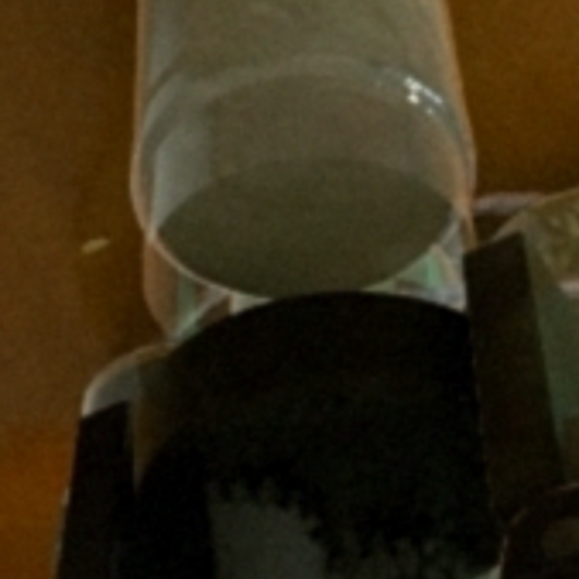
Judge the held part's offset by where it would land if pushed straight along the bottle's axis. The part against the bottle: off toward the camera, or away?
away

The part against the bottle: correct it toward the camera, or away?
toward the camera

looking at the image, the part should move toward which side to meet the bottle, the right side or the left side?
the left side
